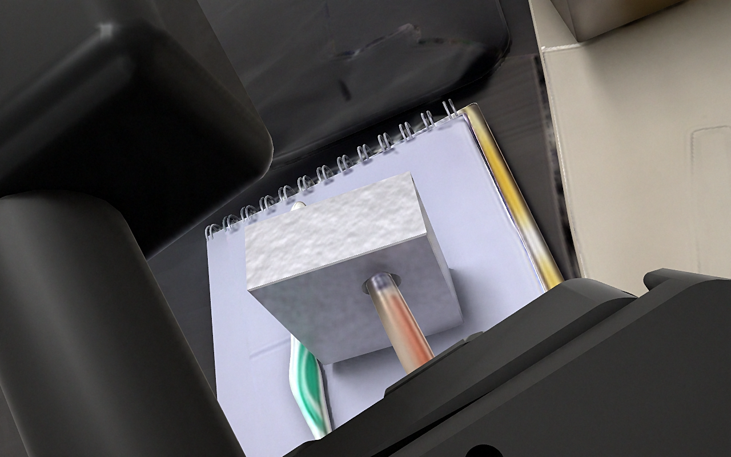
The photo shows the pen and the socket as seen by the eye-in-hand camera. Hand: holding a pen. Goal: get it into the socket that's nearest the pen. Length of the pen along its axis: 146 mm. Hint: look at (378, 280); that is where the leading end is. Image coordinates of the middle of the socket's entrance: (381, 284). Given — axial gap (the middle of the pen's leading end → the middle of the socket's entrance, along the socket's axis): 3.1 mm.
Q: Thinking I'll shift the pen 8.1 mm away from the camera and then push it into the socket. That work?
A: No. Swing the pen's back end 12° left and 7° away from the camera, pivoting on its leading end. Then make that move, and slide it straight in.
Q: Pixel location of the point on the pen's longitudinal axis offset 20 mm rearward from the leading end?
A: (400, 324)
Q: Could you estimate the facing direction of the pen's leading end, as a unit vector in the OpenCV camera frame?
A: [-0.34, -0.64, 0.69]
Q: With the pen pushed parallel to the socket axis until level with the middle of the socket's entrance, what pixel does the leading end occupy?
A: (376, 273)
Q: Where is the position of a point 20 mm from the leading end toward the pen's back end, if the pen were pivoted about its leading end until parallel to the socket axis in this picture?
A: (388, 332)
